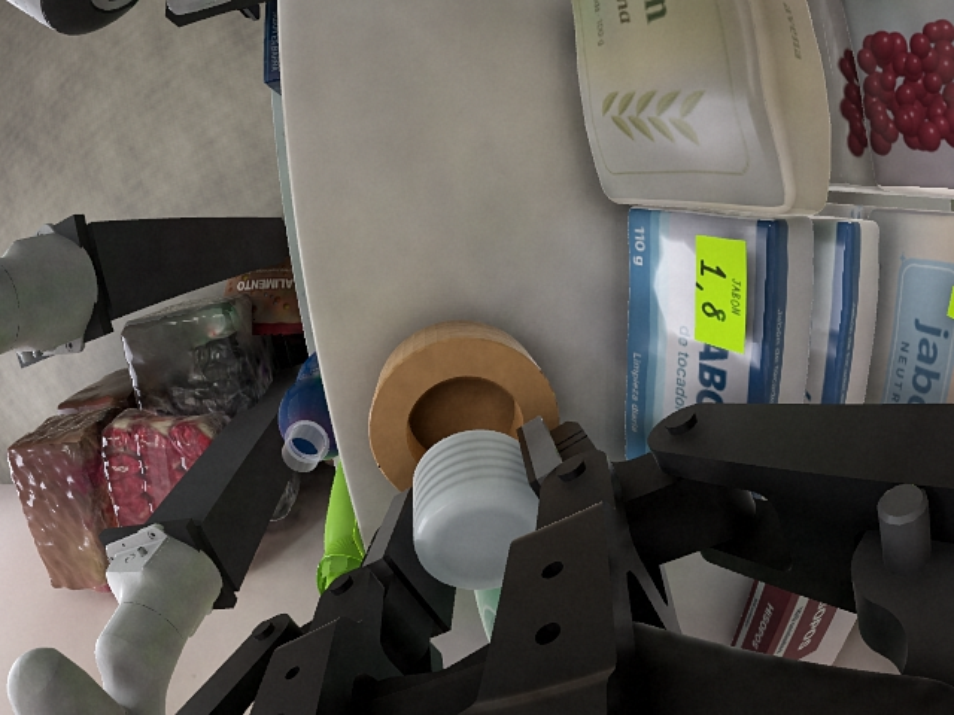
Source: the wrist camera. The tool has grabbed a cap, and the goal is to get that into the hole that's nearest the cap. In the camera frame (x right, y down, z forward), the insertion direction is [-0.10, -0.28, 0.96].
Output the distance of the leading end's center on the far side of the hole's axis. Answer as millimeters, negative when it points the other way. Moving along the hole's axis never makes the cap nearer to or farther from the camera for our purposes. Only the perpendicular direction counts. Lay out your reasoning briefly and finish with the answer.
Leading end at [475, 483], hole at [465, 432]
Gap along the axis ≈ 14.6 mm
Pushed straight in, it lands at [470, 455]
Its miss has a component of 23.6 px away from the camera
Scale that way ≈ 3.35 px/mm
Offset = 23.6 / 3.35 = 7.0 mm
=> 7.0
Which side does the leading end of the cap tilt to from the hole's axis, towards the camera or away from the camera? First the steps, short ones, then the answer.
If it were straight, the cap would be seen about 32° from end-on
It's seen about 37° from end-on
Its back end leans 37 - 32 = 5° away from the camera, so its leading end points towards the camera
=> towards
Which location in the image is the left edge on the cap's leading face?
[413, 494]
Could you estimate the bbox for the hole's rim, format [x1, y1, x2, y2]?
[406, 376, 523, 483]
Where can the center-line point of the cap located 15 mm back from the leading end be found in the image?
[483, 524]
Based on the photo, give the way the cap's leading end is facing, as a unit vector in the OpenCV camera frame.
[-0.10, -0.36, 0.93]
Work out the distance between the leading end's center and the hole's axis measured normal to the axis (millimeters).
7.0
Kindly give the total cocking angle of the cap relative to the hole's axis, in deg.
5
